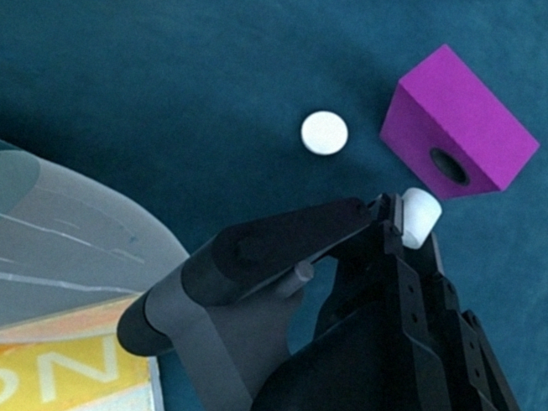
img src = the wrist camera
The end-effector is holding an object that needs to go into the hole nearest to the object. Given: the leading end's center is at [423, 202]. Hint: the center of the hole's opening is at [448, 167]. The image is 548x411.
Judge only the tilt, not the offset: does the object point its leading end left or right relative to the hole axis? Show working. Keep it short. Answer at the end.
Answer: Leading end at [423, 202]
20 mm back along its center line: [405, 228]
If it were straight, that would be at [400, 226]
The difference has a component of 4.4 px right
At about 1.73 px/mm, that's 4.4 / 1.73 = 2.5 mm
Its rear end leans asin(2.5 / 20) = 7° that way, so its leading end points left
Answer: left

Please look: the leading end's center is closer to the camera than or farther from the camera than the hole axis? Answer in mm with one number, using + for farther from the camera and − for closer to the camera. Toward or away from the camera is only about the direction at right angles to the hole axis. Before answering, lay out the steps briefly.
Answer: Leading end at [423, 202], hole at [448, 167]
Gap along the axis ≈ 23.7 mm
Pushed straight in, it lands at [447, 175]
Its miss has a component of 6.9 px farther from the camera
Scale that way ≈ 0.57 px/mm
Offset = 6.9 / 0.57 = 12.1 mm
Answer: 12.1

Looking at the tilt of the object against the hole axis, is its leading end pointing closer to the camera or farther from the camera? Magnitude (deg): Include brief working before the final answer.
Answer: If it were straight, the object would be seen about 78° from end-on
It's seen about 63° from end-on
Its rear end leans 78 - 63 = 15° closer to the camera, so its leading end points farther from the camera
Answer: farther, 15 degrees

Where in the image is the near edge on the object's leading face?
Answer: [429, 194]

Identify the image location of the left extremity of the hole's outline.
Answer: [433, 152]
